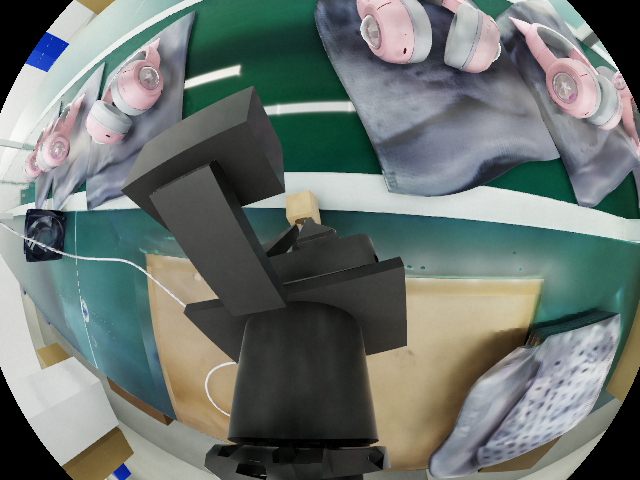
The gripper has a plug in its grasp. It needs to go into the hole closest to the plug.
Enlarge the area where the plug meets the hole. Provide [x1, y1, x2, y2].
[250, 150, 350, 250]
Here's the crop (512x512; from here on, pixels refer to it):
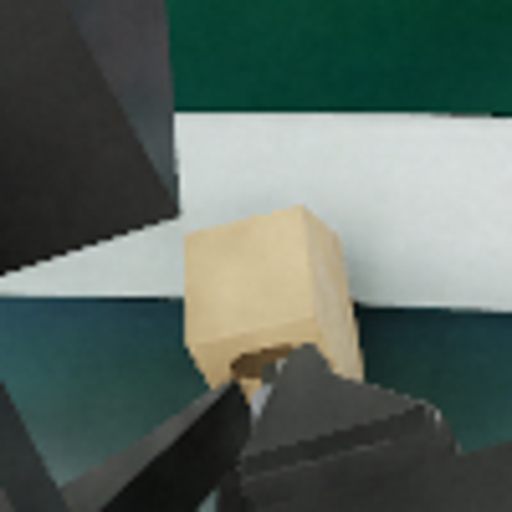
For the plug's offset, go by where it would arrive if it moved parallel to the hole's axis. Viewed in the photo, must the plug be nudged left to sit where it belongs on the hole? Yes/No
Yes
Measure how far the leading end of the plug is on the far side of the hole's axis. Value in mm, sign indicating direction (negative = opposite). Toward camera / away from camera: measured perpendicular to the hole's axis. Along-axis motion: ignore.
-3.5
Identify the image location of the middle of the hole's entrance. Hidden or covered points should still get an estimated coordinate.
(267, 362)
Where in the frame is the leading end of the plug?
(283, 365)
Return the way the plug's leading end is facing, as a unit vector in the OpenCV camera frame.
[-0.11, -0.76, 0.64]
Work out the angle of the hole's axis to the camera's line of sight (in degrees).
51 degrees
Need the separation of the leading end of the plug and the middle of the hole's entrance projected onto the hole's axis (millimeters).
3.8 mm
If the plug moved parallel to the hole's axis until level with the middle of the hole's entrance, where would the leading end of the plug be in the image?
(282, 347)
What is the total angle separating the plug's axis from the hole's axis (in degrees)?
7 degrees
